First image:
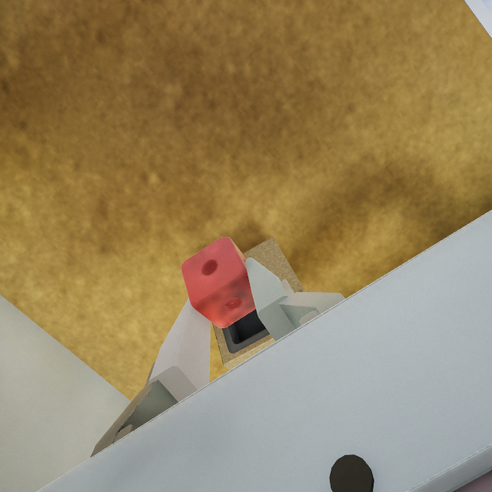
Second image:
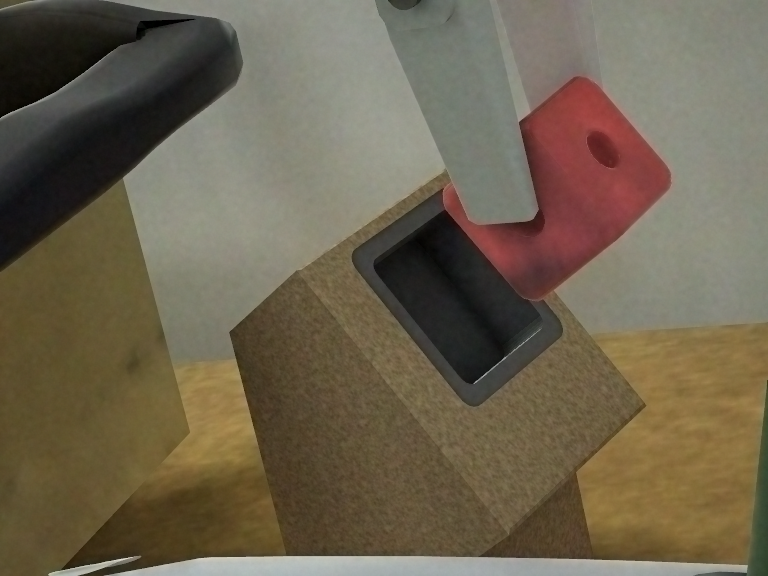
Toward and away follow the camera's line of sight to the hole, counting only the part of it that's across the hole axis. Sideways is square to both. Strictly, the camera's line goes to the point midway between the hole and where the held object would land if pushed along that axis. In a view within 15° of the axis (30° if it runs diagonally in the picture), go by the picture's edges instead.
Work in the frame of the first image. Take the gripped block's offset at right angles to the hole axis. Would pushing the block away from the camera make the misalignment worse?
No

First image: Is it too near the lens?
Yes

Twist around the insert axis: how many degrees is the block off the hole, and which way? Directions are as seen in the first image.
3°, counterclockwise

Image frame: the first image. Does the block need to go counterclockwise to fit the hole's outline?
No
